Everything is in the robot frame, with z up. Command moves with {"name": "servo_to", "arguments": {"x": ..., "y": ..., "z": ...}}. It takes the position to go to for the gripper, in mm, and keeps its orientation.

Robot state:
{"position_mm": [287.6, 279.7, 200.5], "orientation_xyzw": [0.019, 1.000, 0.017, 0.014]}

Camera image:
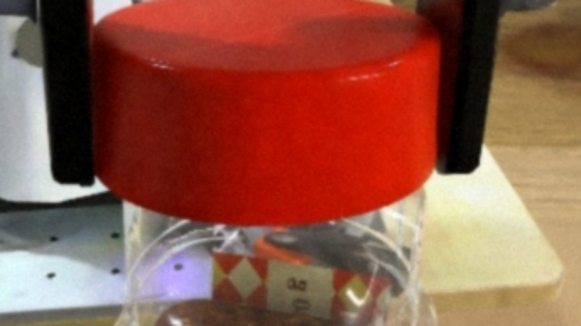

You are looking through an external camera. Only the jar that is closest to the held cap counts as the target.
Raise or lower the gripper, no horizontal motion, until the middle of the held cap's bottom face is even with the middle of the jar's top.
{"name": "servo_to", "arguments": {"x": 287.6, "y": 279.7, "z": 194.9}}
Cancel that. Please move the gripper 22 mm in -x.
{"name": "servo_to", "arguments": {"x": 265.6, "y": 279.7, "z": 200.5}}
